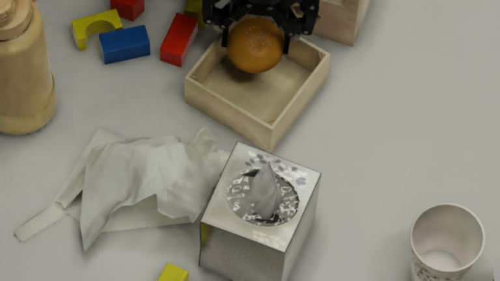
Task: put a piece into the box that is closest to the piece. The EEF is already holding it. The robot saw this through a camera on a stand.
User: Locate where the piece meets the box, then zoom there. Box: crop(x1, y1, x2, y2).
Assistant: crop(150, 0, 420, 270)
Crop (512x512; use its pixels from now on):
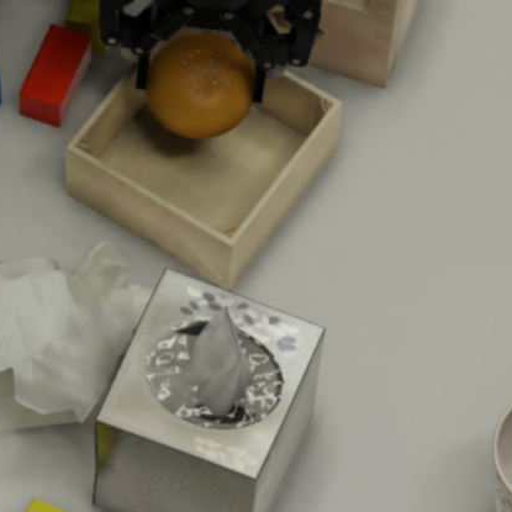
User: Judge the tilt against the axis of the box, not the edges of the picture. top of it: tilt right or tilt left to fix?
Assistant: left
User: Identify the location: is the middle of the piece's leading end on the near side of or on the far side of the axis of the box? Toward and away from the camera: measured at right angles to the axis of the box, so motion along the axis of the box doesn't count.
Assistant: Far side
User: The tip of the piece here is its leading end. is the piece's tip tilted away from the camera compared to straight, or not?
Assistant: yes
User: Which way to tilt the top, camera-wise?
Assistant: Away from the camera.
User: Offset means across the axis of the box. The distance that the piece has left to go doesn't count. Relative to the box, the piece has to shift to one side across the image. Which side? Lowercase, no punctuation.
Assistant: right
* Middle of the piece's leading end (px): (199, 86)
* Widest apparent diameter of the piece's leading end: 111 px
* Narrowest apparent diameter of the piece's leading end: 103 px
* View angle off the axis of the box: 31°
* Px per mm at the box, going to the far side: 1.3
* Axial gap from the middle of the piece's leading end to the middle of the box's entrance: 7.5 mm
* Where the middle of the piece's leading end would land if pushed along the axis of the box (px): (199, 92)
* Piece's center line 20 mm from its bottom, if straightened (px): (200, 71)
